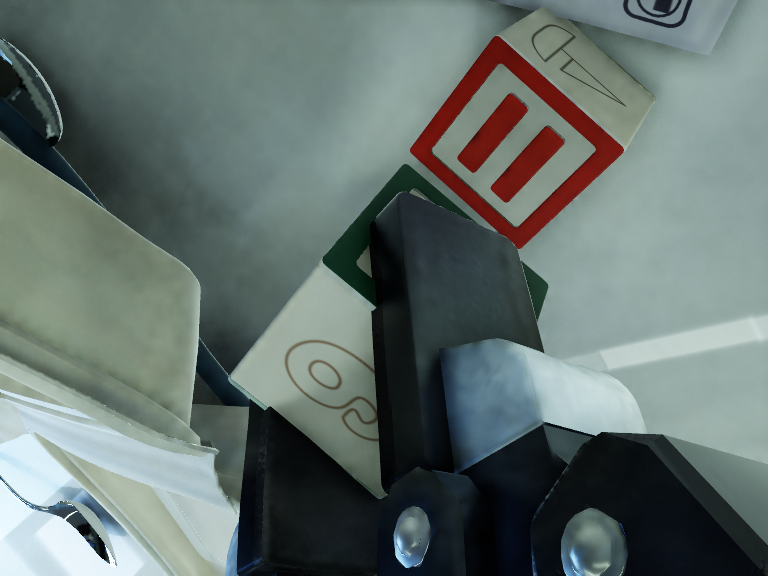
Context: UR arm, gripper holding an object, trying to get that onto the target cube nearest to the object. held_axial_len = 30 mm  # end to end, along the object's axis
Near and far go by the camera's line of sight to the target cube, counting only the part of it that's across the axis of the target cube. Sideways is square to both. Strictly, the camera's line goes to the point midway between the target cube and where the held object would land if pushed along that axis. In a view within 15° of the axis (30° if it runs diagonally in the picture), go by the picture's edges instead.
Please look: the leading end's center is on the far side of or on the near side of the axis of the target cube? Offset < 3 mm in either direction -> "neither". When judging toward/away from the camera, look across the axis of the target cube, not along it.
far side
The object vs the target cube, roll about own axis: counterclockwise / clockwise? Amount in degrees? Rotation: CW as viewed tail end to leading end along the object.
clockwise, 1 degree
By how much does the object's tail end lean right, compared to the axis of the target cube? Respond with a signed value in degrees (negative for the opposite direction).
6
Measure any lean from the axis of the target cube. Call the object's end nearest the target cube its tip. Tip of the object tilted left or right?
Left
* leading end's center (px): [424, 278]
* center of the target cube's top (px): [507, 151]
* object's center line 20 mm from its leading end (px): [380, 350]
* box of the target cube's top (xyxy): [406, 32, 627, 252]
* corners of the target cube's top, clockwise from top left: [494, 32], [627, 150], [518, 252], [406, 151]
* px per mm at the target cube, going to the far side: 5.0
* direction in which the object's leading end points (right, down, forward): [0.36, -0.53, 0.77]
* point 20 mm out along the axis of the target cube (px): [467, 194]
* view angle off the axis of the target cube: 27 degrees
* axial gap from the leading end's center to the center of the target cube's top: 25.9 mm
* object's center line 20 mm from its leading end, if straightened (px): [367, 345]
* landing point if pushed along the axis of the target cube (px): [479, 214]
